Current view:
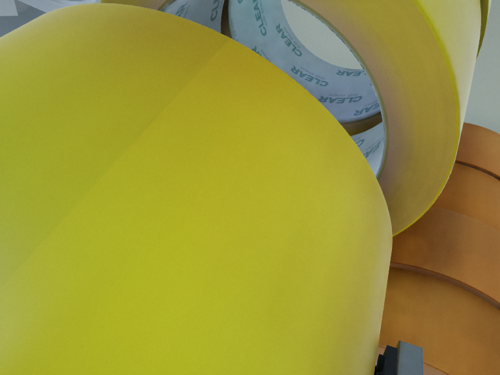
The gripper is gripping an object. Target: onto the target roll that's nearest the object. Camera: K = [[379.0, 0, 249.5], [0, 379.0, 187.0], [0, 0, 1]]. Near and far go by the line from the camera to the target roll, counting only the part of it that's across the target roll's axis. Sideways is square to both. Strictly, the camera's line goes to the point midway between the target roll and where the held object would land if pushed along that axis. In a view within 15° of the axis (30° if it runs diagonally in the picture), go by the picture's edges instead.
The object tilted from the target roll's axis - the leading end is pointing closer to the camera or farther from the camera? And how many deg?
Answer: Farther, 3 degrees
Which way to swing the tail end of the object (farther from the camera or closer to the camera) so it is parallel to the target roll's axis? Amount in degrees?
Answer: Farther, 3 degrees
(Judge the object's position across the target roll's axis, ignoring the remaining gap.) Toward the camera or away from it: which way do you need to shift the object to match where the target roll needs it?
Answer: Toward
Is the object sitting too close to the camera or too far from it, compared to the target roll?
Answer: Too far
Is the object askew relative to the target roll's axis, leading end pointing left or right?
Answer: Left
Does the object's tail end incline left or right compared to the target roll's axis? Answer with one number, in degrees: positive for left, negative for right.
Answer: -5
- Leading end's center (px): (180, 211)
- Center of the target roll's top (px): (249, 127)
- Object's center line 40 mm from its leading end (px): (100, 332)
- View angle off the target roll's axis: 45 degrees
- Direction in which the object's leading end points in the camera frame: [0.36, -0.68, 0.64]
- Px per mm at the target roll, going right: 3.1
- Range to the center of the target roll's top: 12.3 cm
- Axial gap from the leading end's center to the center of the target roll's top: 30.8 mm
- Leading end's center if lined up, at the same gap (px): (198, 189)
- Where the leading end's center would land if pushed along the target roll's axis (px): (229, 151)
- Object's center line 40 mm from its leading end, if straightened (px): (87, 326)
